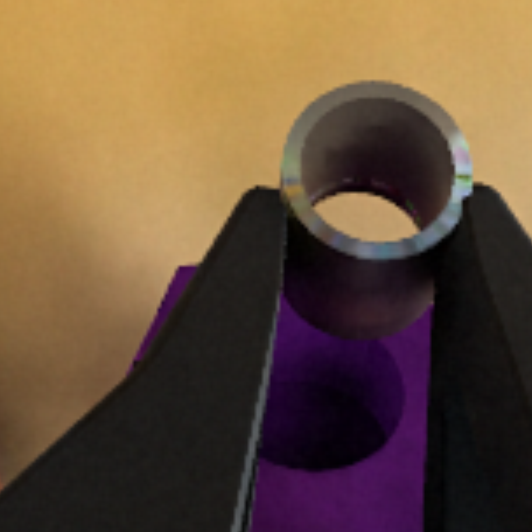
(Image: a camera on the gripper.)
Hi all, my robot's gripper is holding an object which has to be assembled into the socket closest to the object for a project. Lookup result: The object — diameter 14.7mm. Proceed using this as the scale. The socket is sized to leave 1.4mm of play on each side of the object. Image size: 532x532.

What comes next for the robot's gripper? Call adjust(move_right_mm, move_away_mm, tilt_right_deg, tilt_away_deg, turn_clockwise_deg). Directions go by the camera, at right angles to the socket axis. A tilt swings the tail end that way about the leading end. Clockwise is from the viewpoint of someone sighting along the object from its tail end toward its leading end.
adjust(-2.7, -2.4, -1, 21, 0)
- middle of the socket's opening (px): [309, 387]
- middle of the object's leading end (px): [357, 257]
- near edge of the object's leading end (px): [346, 339]
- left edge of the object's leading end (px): [273, 244]
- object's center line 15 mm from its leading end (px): [371, 192]
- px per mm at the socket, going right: 10.9
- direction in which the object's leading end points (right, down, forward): [-0.02, 0.50, 0.87]
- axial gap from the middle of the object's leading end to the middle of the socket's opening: 1.60 cm
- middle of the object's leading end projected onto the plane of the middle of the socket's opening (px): [341, 371]
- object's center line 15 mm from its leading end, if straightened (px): [375, 135]
